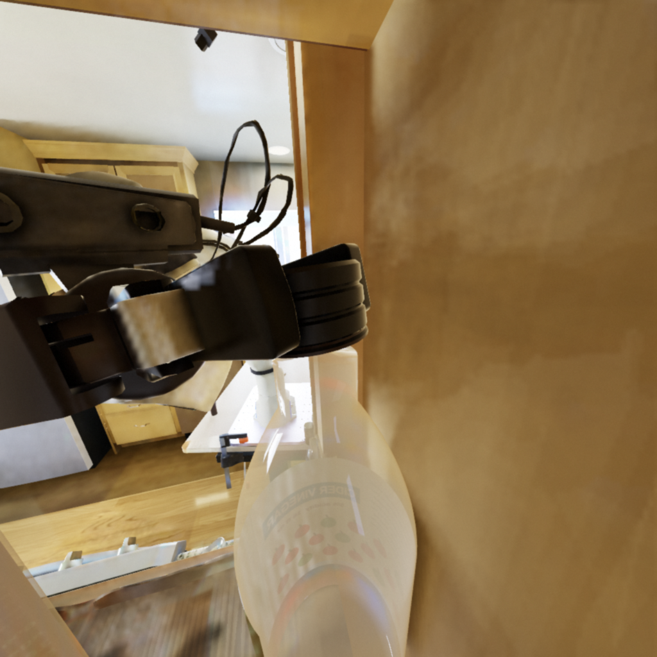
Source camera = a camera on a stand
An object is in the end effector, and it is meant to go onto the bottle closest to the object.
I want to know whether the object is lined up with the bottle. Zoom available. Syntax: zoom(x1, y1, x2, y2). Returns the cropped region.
zoom(200, 220, 410, 430)
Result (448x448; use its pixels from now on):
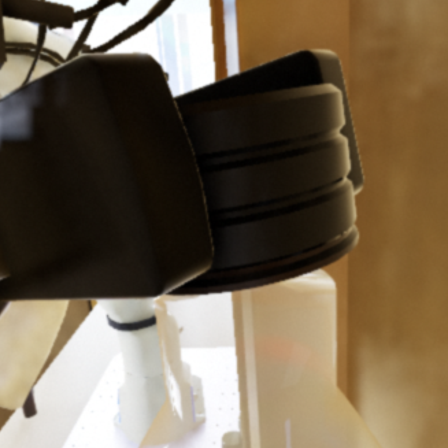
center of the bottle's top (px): [245, 288]
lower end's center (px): [242, 251]
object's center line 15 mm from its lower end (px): [221, 134]
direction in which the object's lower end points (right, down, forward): [0.15, 0.96, 0.24]
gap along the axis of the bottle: 6.7 mm
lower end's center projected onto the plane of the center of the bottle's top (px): [245, 298]
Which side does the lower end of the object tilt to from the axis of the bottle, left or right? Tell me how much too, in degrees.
right, 6°
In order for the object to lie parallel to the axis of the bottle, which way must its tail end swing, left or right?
right
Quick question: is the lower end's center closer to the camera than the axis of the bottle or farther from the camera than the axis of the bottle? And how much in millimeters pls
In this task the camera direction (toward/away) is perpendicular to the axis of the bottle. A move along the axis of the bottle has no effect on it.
closer, 3.3 mm
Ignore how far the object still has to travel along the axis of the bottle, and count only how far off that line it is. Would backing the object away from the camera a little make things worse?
No
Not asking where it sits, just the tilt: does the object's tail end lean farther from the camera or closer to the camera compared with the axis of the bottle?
farther
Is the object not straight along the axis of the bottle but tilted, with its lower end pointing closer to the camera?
yes
